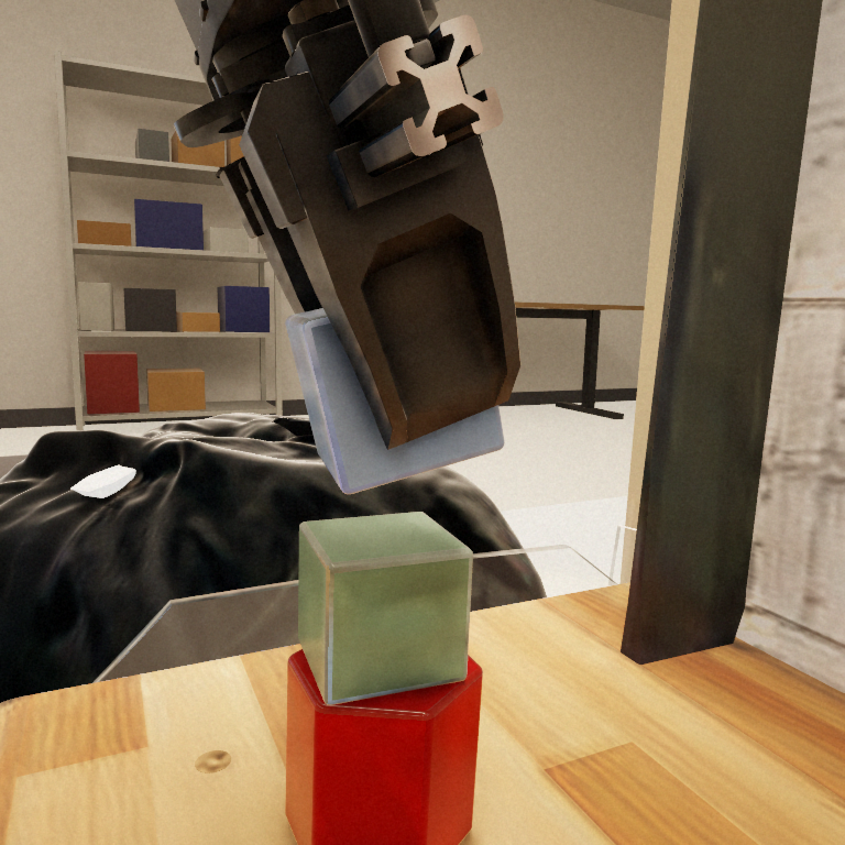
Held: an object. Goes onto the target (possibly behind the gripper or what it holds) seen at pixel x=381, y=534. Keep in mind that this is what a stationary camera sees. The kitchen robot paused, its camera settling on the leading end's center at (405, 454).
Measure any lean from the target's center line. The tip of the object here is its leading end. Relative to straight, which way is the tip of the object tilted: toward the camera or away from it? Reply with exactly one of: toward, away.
away
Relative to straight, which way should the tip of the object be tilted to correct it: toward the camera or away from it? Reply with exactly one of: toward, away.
toward
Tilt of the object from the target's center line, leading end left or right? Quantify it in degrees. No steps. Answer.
right, 13.3°
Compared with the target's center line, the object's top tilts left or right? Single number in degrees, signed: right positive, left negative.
-13.3
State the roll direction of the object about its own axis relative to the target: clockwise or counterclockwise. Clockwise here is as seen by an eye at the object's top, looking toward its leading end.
clockwise
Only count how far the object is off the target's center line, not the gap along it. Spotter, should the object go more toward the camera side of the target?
No
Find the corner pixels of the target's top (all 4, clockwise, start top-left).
(298, 519), (425, 509), (474, 550), (325, 566)
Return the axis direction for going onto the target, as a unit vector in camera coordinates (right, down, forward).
[-0.02, 0.99, 0.16]
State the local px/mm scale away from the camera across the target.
1.5
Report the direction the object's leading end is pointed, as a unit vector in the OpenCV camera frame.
[0.21, 0.95, 0.23]
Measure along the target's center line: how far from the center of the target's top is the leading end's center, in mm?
19.7 mm
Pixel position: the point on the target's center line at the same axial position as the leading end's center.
(382, 441)
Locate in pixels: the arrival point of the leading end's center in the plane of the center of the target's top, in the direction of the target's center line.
(404, 555)
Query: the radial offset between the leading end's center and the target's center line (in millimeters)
13.5 mm
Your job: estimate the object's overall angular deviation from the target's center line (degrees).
13.9°
